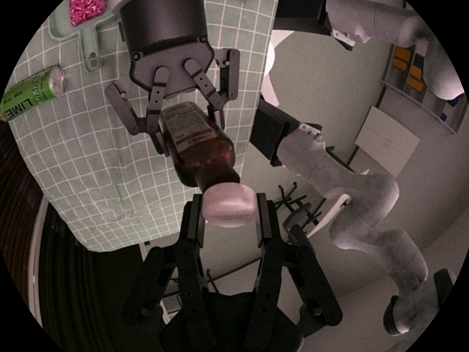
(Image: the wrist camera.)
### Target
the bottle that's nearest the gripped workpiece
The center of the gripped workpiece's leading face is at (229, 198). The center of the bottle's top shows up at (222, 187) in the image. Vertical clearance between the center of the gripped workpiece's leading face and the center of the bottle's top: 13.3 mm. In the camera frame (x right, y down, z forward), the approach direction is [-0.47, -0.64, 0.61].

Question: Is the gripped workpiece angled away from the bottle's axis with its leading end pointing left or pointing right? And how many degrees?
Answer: 27° right

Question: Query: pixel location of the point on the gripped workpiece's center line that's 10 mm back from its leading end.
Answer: (229, 209)

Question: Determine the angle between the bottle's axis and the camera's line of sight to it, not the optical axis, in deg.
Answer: 53

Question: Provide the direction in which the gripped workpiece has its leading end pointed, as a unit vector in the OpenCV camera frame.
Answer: [-0.02, -0.75, 0.66]

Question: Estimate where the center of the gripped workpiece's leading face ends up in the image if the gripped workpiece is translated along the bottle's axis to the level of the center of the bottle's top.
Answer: (222, 187)
